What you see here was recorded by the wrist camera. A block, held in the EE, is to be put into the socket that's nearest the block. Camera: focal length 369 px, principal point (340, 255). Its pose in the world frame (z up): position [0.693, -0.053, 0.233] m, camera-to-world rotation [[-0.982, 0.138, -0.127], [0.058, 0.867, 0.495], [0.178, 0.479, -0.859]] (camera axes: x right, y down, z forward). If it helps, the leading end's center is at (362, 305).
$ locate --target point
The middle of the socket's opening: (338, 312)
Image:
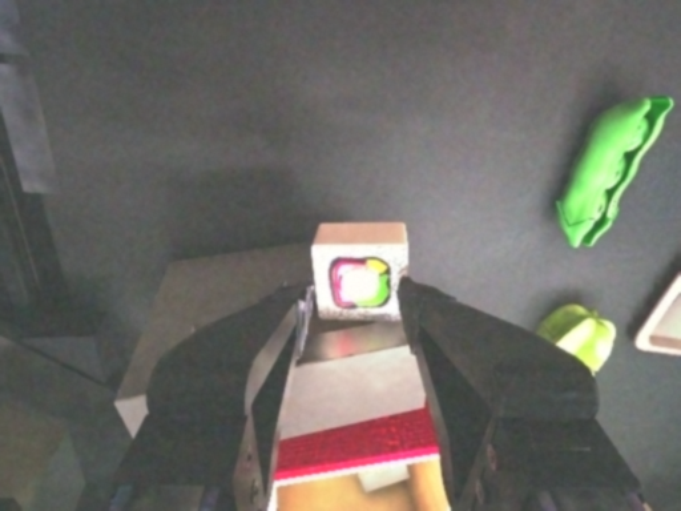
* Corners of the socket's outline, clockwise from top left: (292, 304), (372, 290), (388, 321), (297, 337)
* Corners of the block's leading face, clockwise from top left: (325, 292), (403, 293), (405, 321), (318, 319)
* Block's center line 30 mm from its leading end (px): (361, 247)
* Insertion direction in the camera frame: [0.06, 0.87, 0.50]
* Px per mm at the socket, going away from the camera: 1.4
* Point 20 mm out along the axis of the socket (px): (335, 275)
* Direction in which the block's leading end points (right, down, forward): [0.05, 0.87, 0.49]
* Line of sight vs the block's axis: 53 degrees
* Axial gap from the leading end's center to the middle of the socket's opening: 2 mm
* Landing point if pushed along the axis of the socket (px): (362, 308)

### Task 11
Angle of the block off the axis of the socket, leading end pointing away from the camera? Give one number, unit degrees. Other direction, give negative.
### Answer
-1

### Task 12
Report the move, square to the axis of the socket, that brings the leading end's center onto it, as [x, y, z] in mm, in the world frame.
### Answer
[11.2, 0.0, -0.2]

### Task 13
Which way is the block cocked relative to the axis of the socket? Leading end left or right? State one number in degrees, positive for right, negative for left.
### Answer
-1

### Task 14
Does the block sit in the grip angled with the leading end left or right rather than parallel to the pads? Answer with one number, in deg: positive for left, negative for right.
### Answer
-4

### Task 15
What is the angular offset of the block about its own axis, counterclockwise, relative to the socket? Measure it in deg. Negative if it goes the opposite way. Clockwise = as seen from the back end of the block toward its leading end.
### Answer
-17

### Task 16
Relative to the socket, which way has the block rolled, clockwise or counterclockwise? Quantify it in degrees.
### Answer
Clockwise, 17 degrees

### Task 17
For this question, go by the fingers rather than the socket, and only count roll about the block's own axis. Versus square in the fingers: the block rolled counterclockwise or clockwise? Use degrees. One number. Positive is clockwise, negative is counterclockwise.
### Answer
+6

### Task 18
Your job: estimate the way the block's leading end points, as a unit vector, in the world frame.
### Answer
[0.01, 1.00, 0.01]

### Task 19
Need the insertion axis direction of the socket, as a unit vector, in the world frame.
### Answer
[0.00, 1.00, 0.00]

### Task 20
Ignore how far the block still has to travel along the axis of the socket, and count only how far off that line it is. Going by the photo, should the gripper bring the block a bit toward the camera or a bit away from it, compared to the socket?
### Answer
A bit toward the camera, 2 mm.

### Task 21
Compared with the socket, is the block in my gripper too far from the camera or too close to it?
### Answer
It's too far from the camera.
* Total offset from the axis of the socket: 11 mm
